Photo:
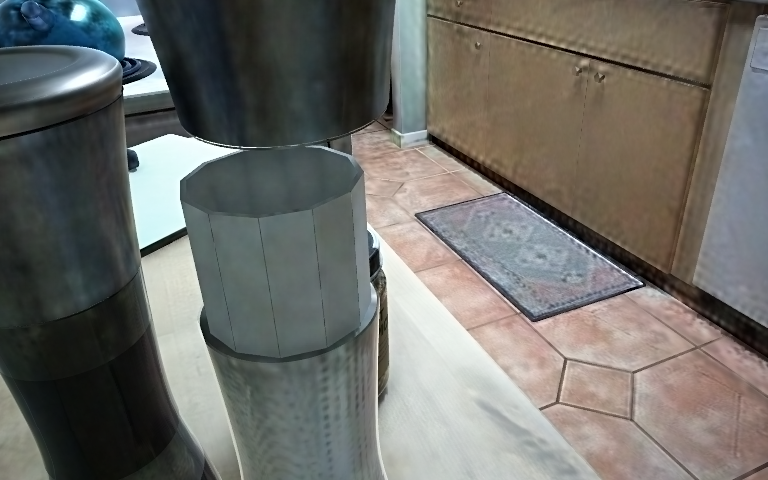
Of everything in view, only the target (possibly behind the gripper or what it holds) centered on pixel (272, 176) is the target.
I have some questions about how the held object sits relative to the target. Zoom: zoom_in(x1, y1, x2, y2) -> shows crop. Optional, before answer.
zoom_in(70, 0, 470, 400)
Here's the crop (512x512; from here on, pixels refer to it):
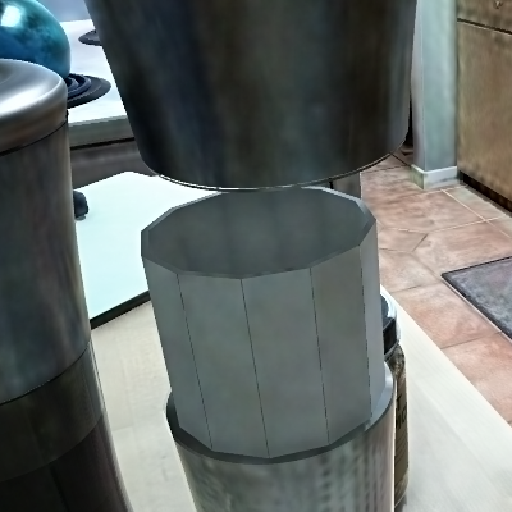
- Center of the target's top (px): (258, 225)
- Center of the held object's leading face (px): (277, 136)
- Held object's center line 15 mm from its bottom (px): (265, 53)
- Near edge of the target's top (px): (263, 277)
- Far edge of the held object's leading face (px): (269, 94)
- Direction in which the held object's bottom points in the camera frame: [0.04, 0.83, 0.56]
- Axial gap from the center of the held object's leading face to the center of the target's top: 14 mm
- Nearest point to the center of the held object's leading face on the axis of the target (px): (248, 150)
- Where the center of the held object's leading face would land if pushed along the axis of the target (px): (285, 208)
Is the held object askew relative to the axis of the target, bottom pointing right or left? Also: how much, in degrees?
1° right
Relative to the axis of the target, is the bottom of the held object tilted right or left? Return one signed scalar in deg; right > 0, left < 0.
1
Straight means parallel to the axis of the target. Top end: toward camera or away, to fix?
away
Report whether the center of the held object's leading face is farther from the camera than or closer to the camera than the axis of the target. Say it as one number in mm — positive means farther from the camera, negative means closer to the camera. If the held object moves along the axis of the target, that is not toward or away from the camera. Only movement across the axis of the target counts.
7
